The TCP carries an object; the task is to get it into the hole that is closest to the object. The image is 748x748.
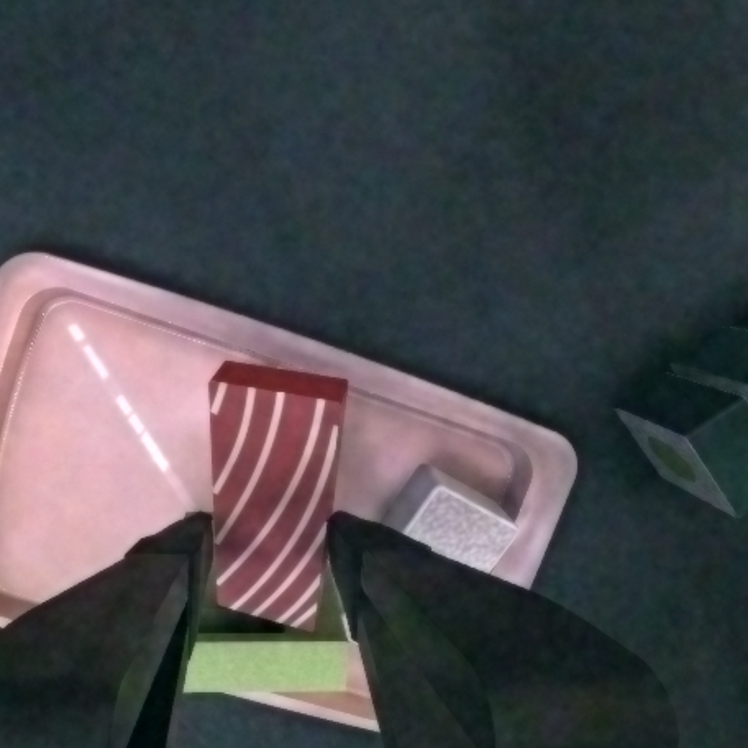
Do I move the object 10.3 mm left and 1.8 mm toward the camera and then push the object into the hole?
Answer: No. Swing the object's rear end 17 degrees away from the camera, pivoting on its leading end. Turn it 17 degrees counterclockwise, as seen from its rear end. Then make that move, and guide it straight in.
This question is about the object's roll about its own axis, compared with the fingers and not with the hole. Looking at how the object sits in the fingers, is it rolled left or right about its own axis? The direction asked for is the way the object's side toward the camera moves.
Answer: Left
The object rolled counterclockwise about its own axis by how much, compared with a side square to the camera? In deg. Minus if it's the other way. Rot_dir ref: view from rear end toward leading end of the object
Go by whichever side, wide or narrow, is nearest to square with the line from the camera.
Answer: -14
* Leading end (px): (269, 605)
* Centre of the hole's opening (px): (232, 620)
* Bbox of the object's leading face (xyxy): [217, 580, 321, 633]
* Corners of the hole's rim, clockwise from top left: (182, 608), (283, 608), (285, 632), (177, 633)
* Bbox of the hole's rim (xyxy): [177, 608, 285, 633]
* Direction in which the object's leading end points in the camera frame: [-0.02, 0.82, 0.57]
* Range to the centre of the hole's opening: 16.1 cm
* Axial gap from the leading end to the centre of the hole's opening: 3.3 mm
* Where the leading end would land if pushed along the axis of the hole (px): (269, 615)
